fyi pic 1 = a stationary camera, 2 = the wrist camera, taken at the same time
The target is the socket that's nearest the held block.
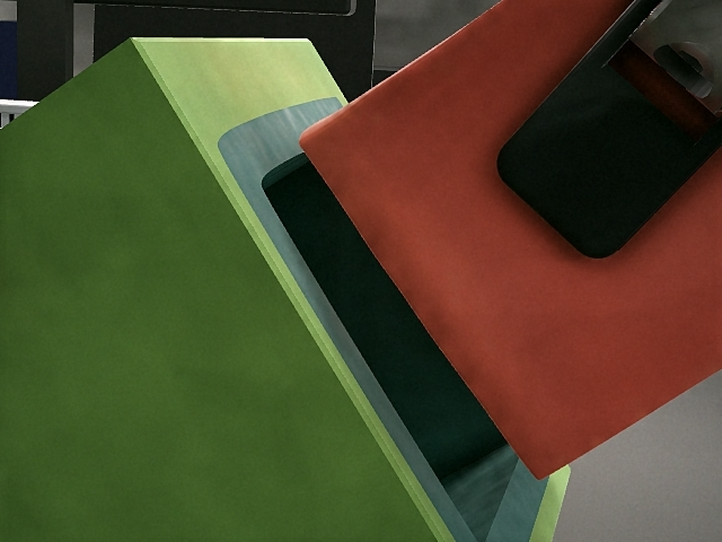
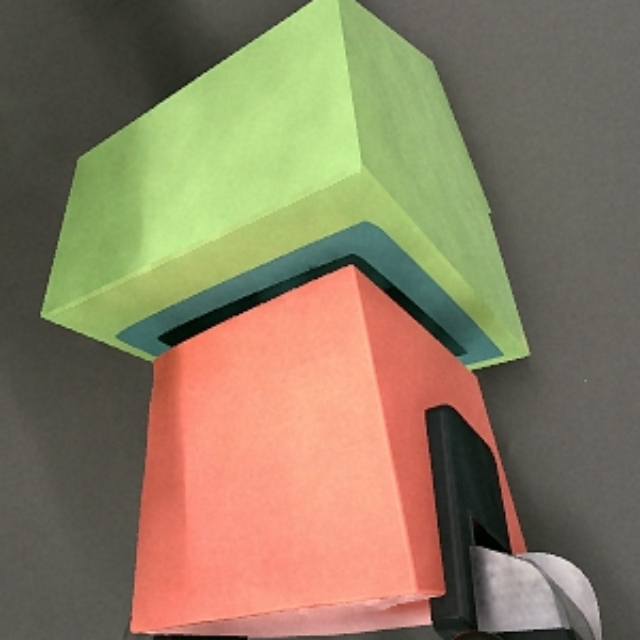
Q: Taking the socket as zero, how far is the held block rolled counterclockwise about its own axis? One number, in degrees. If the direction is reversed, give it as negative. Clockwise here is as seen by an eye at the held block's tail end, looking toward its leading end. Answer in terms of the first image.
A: +1
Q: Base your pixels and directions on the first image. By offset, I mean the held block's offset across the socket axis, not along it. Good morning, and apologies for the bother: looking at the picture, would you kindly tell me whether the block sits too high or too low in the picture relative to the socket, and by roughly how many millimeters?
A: Too high, by 4 mm
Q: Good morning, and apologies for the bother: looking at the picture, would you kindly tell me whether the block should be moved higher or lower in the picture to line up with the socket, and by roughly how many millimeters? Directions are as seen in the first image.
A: Lower, by 4 mm
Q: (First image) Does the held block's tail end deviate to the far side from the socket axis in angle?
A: yes
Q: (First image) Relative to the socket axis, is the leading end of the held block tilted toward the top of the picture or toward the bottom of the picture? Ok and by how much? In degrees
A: 4° down
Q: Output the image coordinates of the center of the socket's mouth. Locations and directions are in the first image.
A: [407, 315]
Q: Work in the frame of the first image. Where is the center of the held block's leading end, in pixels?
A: [437, 274]
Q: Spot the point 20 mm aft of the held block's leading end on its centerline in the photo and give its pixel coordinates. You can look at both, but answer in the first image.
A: [535, 206]
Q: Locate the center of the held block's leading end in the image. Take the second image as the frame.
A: [315, 365]
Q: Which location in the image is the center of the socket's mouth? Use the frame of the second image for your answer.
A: [314, 344]
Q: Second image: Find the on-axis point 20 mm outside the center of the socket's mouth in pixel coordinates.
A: [319, 417]
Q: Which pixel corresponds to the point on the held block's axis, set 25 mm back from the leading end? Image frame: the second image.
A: [322, 464]
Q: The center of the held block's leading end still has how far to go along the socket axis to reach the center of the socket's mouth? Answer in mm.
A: 8 mm
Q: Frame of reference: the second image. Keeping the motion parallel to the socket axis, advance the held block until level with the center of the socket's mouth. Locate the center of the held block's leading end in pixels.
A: [314, 338]
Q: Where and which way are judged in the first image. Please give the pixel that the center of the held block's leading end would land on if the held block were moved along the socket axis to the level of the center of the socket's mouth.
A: [399, 296]
